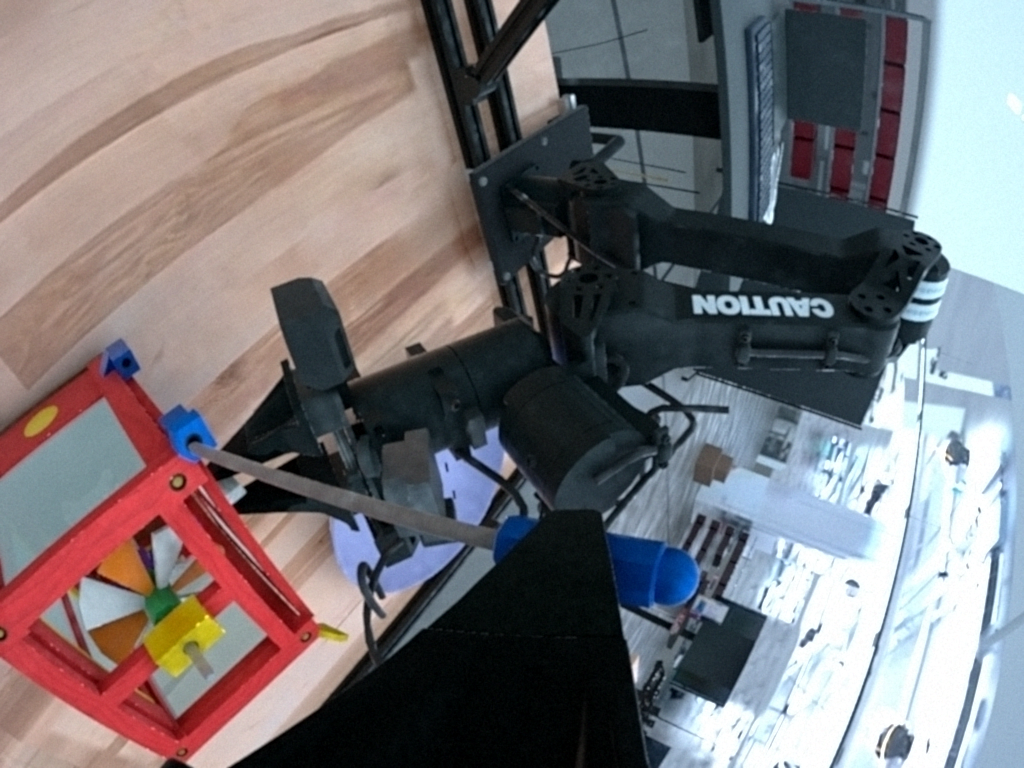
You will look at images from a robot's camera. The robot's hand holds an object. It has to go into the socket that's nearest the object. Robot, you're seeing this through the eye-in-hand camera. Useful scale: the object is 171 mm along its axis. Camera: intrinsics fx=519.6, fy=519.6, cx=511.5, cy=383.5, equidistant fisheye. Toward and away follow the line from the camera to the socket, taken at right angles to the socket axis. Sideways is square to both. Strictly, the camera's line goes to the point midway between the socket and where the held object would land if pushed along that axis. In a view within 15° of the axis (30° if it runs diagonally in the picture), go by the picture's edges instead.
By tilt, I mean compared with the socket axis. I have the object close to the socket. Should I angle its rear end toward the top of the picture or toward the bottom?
Bottom
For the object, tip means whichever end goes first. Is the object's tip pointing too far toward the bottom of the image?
Yes
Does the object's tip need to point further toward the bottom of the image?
No
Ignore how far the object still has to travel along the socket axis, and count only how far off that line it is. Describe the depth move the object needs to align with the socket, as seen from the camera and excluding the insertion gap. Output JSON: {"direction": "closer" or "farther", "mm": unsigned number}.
{"direction": "farther", "mm": 2.5}
